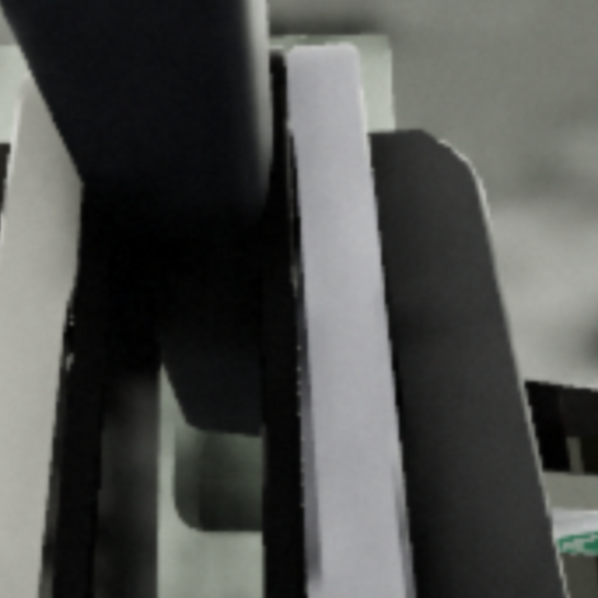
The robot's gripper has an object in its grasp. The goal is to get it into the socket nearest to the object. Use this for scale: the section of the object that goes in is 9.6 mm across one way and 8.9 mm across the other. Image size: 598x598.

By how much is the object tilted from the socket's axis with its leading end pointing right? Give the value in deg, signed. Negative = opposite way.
-1
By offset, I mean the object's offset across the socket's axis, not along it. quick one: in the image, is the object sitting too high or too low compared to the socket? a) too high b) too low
a
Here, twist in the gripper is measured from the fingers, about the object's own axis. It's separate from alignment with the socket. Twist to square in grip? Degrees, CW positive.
-8°
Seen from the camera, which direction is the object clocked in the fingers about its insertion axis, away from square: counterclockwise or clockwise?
clockwise
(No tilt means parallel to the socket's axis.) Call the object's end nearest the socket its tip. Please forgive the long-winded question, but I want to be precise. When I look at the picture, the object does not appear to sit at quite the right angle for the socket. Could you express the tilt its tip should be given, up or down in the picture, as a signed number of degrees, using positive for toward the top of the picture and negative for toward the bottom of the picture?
+5°
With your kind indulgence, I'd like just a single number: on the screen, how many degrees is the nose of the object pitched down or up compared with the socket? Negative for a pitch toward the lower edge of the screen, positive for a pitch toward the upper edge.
-5°
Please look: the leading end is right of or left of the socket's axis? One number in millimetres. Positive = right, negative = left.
0
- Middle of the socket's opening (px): (242,461)
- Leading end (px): (235,389)
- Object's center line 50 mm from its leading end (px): (167,106)
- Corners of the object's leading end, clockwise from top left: (193,341), (287,349), (279,441), (180,432)
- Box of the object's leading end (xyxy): [180, 341, 287, 441]
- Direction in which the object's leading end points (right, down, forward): [0.07, 0.53, 0.85]
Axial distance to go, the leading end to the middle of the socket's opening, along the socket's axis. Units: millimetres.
Can't tell exactly from nearly end-on: about 4 to 16 mm. A look from the side would settle it.
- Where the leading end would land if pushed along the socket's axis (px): (244,409)
